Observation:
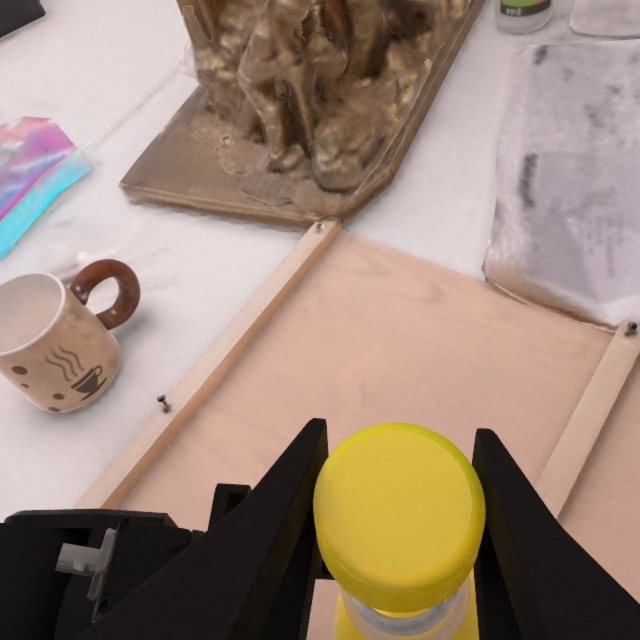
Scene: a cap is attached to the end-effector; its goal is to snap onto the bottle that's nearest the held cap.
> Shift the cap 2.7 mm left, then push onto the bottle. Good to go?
Not yet. Tilt the cap's rear end 6.7° left, pivoting on its bottom. Then make that move, and slide it straight on.
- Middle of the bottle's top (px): [397, 566]
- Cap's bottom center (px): [396, 526]
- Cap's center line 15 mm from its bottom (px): [397, 503]
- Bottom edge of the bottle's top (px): [402, 627]
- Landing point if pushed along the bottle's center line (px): [409, 563]
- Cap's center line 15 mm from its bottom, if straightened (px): [387, 500]
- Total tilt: 6.9°
